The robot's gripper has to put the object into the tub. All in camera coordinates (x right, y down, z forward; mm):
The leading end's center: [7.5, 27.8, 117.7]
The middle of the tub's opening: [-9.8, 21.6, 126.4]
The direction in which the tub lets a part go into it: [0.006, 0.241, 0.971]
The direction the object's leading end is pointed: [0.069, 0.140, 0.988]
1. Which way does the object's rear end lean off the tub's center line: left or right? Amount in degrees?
4° left
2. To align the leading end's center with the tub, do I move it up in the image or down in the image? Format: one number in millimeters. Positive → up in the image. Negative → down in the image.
8.1
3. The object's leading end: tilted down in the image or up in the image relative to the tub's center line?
Up
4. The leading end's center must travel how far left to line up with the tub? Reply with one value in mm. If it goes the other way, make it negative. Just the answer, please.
17.3
